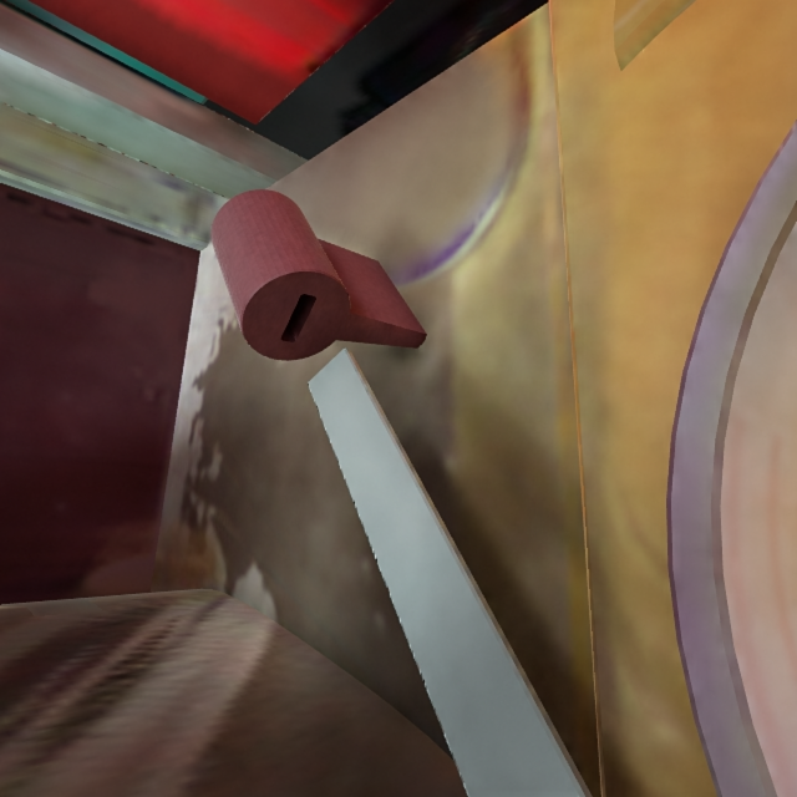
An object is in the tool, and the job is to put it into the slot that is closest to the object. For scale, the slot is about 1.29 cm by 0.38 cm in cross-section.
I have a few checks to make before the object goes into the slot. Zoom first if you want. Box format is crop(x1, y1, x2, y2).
crop(230, 260, 500, 530)
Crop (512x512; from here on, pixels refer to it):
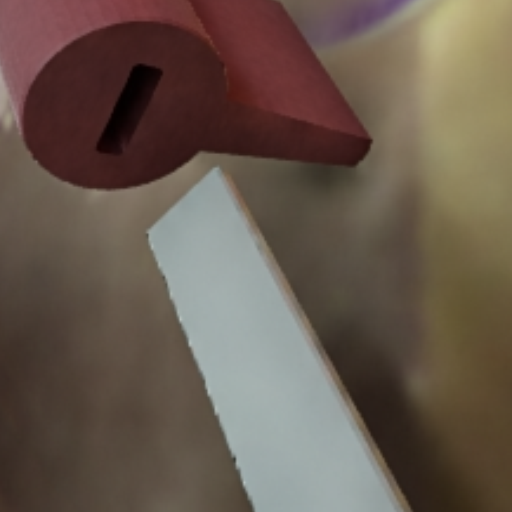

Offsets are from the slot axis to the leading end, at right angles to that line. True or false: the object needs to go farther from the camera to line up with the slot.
False

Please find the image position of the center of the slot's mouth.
(128, 111)

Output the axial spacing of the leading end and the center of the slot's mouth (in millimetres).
11

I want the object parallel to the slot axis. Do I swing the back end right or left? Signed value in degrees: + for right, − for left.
0

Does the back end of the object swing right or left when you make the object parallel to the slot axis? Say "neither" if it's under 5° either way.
neither

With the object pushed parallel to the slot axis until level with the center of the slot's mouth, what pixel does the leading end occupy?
(160, 145)

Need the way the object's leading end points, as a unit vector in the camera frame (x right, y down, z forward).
[-0.34, -0.57, 0.75]

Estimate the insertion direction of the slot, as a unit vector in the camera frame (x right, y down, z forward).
[-0.39, -0.70, 0.60]

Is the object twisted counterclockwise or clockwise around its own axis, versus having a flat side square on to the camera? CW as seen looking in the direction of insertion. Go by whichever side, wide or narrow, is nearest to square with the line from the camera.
counterclockwise

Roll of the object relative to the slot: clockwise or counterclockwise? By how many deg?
24° clockwise

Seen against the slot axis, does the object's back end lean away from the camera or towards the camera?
towards

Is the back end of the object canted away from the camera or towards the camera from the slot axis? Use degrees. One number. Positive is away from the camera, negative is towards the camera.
-11

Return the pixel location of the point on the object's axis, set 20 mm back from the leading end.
(235, 310)
